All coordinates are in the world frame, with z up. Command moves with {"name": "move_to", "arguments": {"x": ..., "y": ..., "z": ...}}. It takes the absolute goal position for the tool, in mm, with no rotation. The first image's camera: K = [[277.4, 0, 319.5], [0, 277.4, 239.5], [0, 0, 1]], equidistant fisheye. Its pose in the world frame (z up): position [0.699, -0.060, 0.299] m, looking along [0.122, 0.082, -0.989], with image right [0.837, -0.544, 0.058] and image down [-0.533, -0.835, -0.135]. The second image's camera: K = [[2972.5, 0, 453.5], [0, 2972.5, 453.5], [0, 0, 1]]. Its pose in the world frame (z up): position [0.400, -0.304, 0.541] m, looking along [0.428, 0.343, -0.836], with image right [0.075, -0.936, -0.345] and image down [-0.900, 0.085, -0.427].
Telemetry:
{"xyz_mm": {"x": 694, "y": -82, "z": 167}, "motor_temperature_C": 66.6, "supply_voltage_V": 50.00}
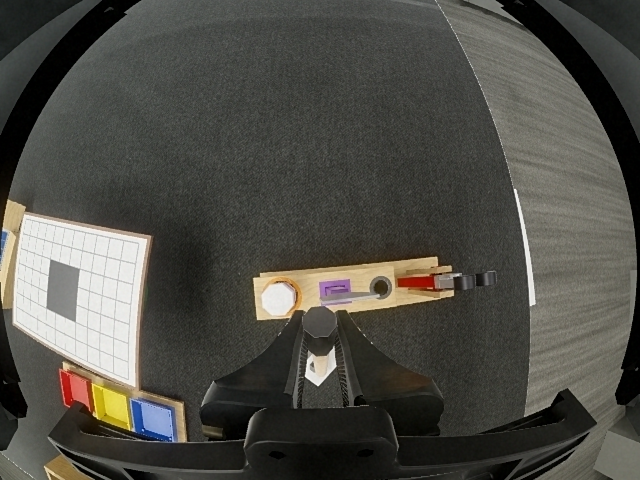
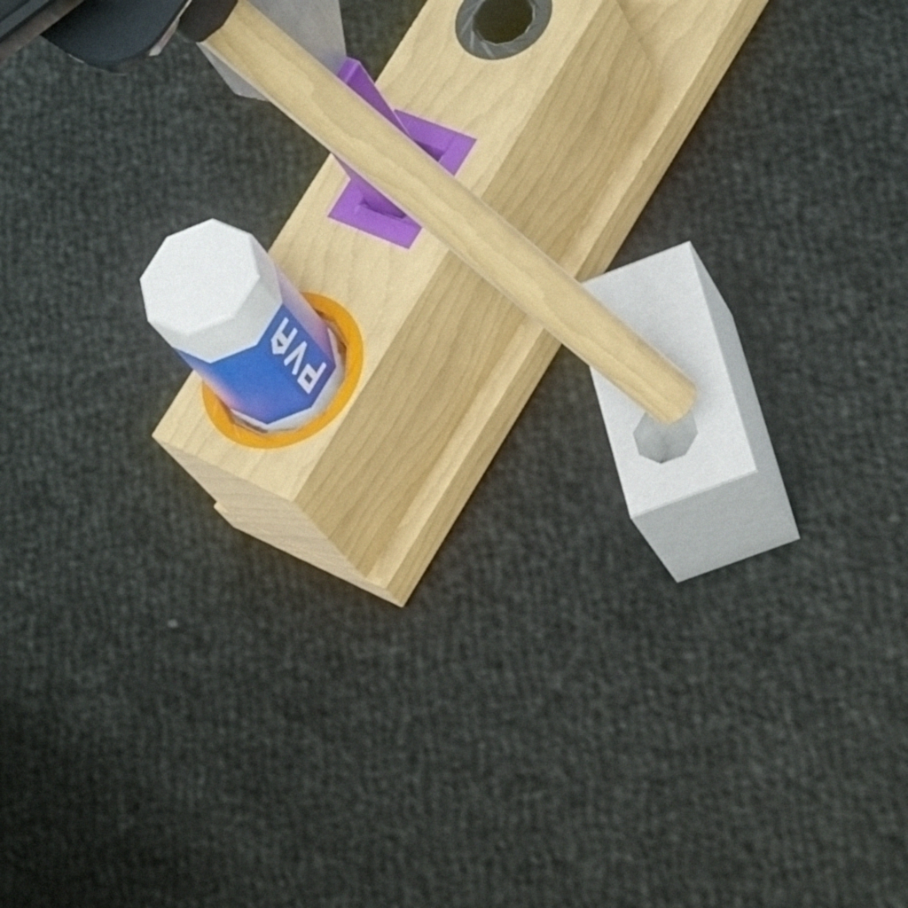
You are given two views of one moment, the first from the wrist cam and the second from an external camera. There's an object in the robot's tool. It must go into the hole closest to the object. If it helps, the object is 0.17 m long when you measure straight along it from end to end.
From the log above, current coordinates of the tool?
{"x": 694, "y": -82, "z": 167}
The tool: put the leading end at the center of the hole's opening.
{"name": "move_to", "arguments": {"x": 692, "y": -77, "z": 159}}
